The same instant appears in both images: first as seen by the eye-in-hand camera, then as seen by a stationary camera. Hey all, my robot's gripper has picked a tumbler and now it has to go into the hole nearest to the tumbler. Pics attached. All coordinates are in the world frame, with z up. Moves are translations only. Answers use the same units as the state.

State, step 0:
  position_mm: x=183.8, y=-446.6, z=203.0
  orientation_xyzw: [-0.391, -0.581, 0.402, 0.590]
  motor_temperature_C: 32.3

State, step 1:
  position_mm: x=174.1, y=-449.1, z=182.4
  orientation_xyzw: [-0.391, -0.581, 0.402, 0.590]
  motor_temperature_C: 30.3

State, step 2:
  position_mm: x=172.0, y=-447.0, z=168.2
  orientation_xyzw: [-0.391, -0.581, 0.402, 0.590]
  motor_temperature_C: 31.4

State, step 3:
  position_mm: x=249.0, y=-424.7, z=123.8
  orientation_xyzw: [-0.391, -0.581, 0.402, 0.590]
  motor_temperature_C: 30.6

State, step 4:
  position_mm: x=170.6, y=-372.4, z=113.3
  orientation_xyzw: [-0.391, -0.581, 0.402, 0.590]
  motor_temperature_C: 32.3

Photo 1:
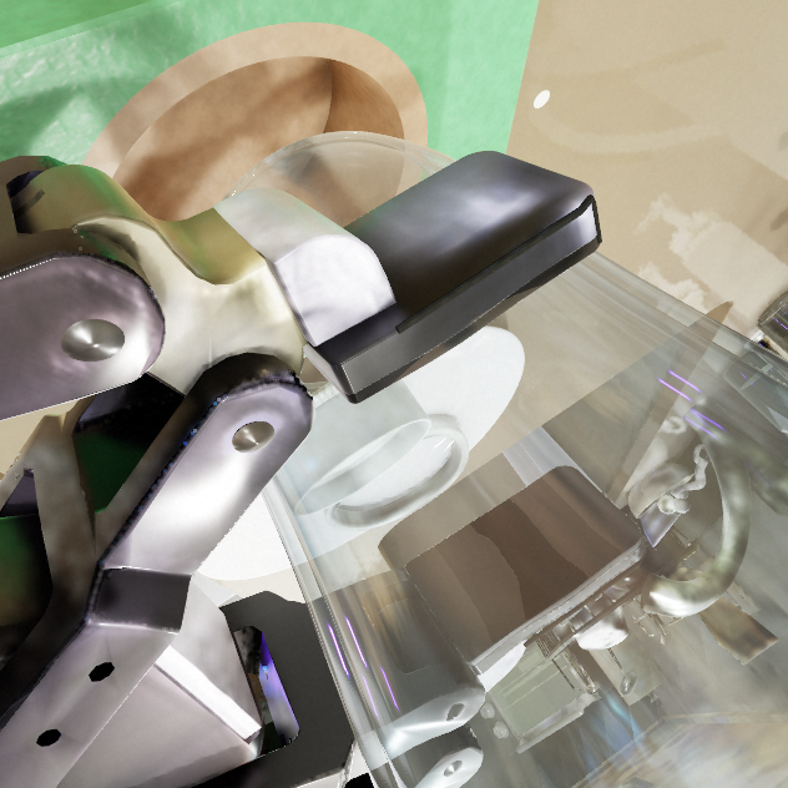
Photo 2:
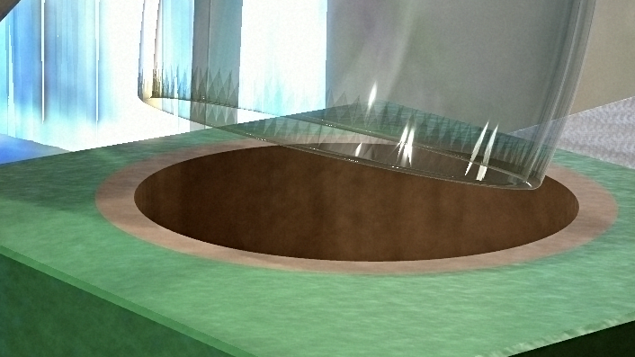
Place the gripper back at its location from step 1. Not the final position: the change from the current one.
x=3.5, y=-76.7, z=69.1
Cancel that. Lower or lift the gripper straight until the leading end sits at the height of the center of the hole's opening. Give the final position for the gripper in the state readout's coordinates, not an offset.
x=170.6, y=-372.4, z=101.1
